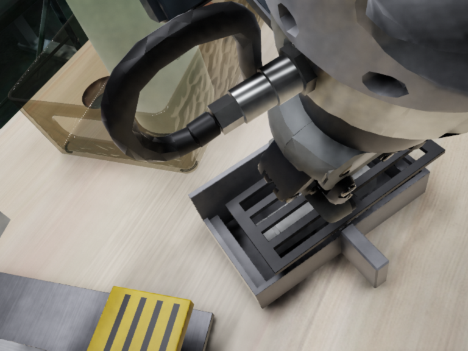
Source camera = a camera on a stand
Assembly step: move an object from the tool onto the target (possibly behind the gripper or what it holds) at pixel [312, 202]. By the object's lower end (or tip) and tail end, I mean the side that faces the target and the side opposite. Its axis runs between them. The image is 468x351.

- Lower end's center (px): x=330, y=181
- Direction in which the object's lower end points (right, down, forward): [0.28, 0.55, 0.79]
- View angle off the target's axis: 31.6 deg
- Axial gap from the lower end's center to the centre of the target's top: 15 mm
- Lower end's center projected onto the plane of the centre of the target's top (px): x=331, y=193
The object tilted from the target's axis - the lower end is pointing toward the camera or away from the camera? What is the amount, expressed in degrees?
Away, 1.1 deg
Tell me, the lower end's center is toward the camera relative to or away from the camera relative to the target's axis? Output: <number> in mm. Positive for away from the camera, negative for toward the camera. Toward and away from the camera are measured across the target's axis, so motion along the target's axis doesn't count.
5
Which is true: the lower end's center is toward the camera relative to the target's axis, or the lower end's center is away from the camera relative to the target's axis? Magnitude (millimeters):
Away, 5 mm
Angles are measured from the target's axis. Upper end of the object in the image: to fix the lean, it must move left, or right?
right
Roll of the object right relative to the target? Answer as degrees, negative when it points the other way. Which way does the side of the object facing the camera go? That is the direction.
-0.8
